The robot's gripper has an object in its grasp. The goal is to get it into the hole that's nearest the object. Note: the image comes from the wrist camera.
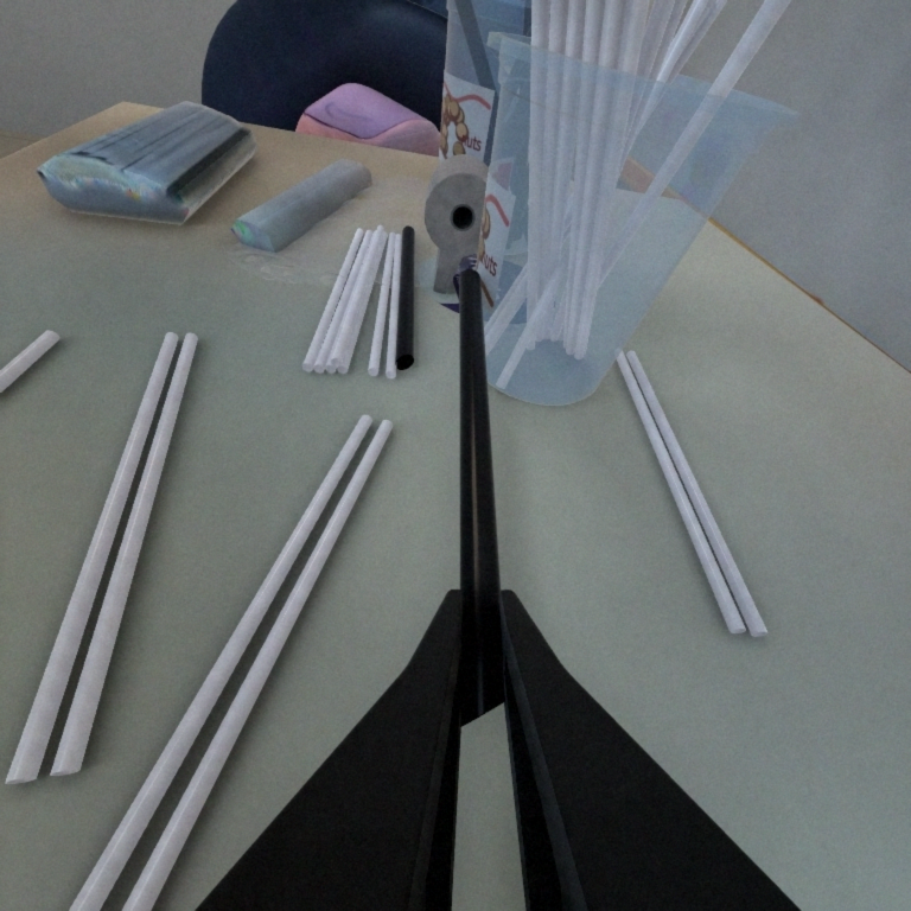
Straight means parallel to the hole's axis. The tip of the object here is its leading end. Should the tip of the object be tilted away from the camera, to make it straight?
Yes
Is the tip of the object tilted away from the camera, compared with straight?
No
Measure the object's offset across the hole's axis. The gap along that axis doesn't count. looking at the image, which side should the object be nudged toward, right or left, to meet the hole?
left
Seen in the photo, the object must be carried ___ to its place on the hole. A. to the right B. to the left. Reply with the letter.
B
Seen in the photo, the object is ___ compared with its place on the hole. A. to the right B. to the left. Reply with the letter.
A
